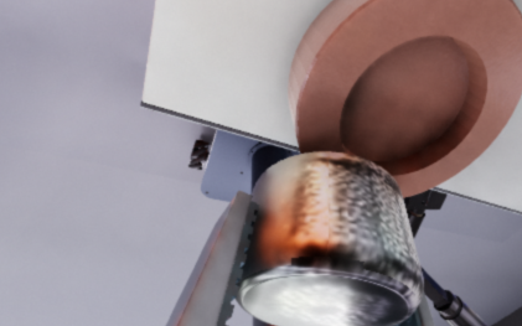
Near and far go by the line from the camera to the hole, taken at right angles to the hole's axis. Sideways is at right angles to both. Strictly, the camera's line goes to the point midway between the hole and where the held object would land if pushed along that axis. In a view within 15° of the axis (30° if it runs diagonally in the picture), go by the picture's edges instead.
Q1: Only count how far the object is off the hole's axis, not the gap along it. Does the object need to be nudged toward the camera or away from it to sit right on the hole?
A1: Toward it
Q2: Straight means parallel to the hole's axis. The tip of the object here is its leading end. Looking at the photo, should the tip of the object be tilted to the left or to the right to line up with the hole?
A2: To the left.
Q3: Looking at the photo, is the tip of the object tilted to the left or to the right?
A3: To the right.
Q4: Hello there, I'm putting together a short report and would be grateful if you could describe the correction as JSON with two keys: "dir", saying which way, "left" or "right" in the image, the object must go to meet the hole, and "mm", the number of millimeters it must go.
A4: {"dir": "right", "mm": 51}
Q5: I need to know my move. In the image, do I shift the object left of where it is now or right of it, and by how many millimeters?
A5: Right of it, 51 mm
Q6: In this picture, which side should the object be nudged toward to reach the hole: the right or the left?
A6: It should be nudged toward the right.
